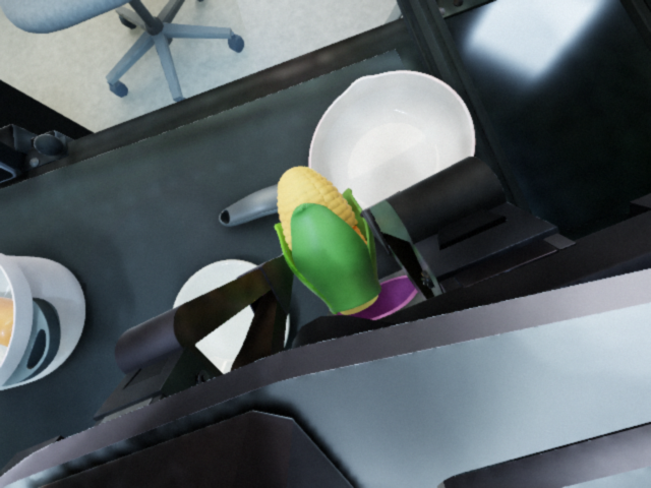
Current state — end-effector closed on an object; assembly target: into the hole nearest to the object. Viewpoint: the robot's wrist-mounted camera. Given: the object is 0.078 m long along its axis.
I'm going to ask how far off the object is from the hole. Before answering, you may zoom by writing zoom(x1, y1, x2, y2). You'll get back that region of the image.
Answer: zoom(240, 140, 510, 410)
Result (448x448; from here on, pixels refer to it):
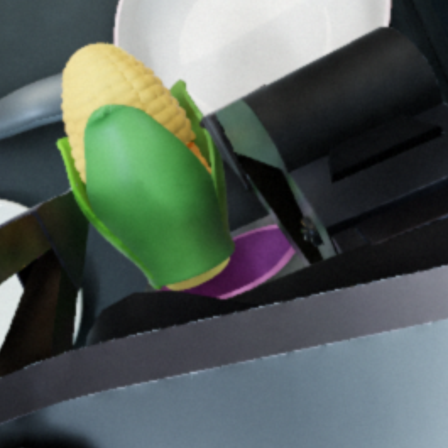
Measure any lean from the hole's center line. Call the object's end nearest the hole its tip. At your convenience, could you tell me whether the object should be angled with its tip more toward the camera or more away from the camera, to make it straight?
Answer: Toward
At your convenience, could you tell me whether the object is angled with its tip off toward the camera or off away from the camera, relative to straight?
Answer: Away
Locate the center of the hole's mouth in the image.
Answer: (228, 263)
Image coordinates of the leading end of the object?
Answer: (198, 271)
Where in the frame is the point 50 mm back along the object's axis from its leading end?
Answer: (127, 130)
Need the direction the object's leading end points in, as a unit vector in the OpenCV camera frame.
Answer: [0.45, 0.89, 0.11]
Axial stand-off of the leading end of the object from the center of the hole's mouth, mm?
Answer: 3.0 mm
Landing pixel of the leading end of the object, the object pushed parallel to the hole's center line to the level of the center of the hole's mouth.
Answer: (202, 279)
